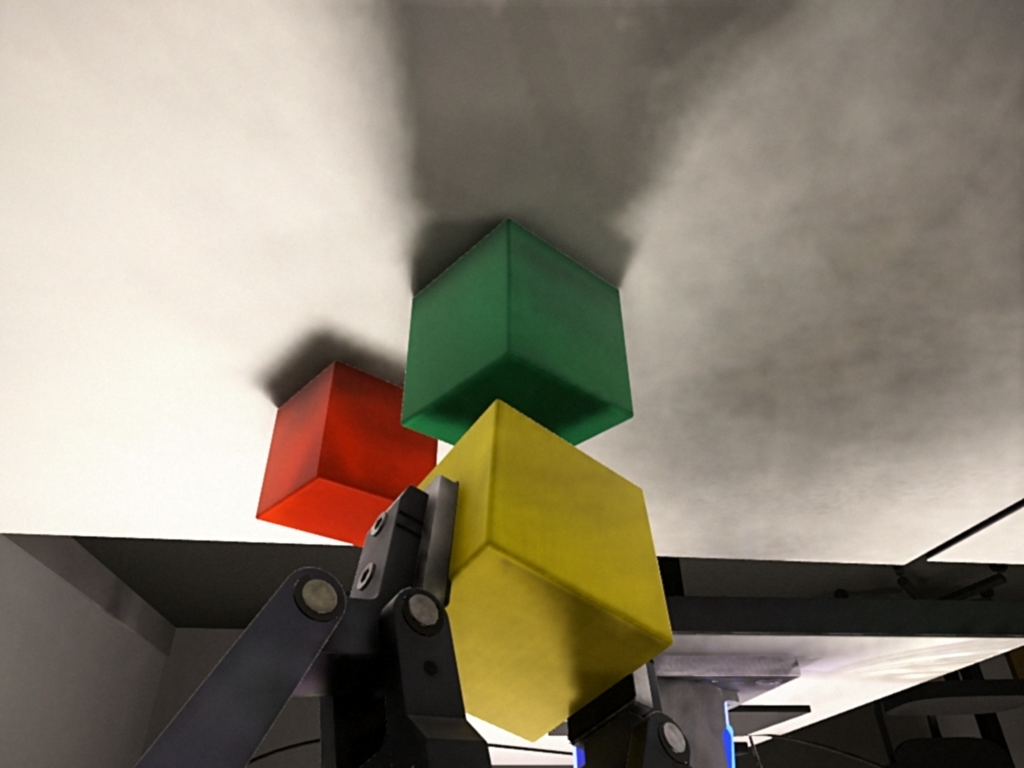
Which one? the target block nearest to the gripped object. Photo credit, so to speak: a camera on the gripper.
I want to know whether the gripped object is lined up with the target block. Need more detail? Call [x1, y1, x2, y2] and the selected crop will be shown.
[300, 220, 770, 690]
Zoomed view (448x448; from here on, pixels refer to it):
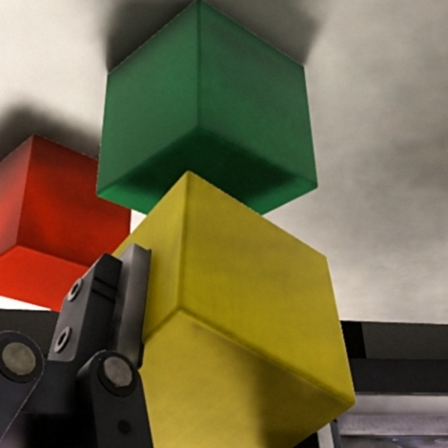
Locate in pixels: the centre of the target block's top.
(206, 192)
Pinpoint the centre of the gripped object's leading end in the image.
(206, 267)
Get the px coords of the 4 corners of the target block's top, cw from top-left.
(93, 196), (199, 126), (320, 188), (211, 242)
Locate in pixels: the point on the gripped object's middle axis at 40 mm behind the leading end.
(204, 382)
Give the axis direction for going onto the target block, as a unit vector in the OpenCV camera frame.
[-0.01, -0.84, 0.55]
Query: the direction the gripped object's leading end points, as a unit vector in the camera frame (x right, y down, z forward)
[0.02, -0.55, 0.84]
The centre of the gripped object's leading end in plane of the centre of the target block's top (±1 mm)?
No
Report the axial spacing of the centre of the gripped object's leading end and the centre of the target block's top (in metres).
0.0246 m
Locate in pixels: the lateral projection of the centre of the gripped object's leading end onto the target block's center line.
(206, 266)
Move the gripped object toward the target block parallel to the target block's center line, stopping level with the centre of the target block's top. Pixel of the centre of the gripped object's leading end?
(205, 193)
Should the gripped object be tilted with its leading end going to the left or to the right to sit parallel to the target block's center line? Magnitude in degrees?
Left, 1°
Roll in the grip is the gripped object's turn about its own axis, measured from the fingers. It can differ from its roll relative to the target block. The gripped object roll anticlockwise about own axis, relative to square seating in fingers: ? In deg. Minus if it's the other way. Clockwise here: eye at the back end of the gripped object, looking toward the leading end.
0
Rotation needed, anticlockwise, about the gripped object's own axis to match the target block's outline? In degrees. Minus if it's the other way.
-5
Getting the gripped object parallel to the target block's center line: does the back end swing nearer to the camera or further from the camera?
Further
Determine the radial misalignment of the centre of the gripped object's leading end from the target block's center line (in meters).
0.0004 m
